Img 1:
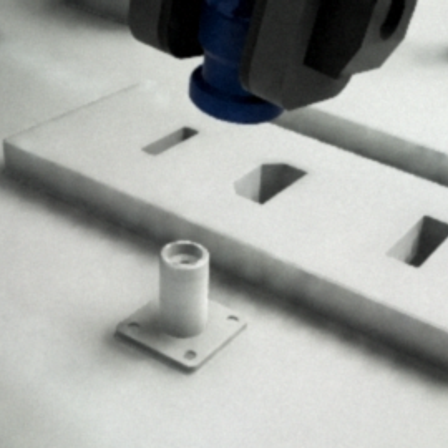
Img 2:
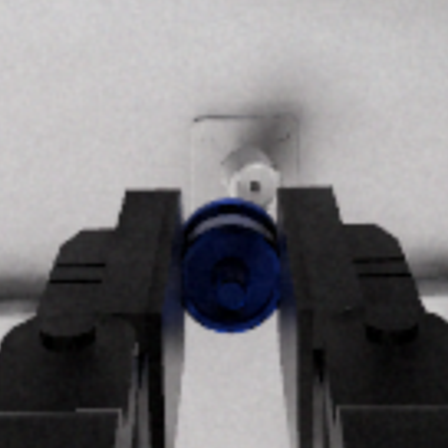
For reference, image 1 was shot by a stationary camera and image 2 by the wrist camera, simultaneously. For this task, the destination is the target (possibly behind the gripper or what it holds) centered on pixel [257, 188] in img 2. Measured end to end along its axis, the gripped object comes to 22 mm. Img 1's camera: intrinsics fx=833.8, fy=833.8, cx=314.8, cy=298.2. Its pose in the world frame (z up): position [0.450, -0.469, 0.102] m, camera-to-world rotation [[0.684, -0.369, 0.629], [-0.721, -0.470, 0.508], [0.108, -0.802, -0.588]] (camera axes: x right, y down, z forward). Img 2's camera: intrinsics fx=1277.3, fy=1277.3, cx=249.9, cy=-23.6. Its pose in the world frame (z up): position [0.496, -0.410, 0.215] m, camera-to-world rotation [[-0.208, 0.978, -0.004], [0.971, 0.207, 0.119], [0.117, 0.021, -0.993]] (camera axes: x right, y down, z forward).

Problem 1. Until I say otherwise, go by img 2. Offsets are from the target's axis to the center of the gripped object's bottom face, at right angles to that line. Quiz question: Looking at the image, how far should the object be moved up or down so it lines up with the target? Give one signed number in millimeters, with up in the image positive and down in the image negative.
+2.7 mm
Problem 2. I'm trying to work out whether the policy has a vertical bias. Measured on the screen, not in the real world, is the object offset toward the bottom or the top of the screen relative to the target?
Bottom
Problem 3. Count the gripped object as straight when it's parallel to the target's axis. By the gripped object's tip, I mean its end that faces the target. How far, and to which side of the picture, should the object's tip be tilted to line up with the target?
6° to the left
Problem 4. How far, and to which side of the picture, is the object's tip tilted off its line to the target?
6° to the right
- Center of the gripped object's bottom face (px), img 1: [236, 101]
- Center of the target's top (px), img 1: [184, 253]
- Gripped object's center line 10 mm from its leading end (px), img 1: [245, 36]
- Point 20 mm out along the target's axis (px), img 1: [186, 144]
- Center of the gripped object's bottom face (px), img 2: [230, 251]
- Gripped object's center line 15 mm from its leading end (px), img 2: [230, 280]
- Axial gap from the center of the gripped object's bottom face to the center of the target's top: 28.5 mm
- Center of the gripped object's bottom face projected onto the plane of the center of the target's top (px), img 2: [211, 207]
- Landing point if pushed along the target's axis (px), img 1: [227, 261]
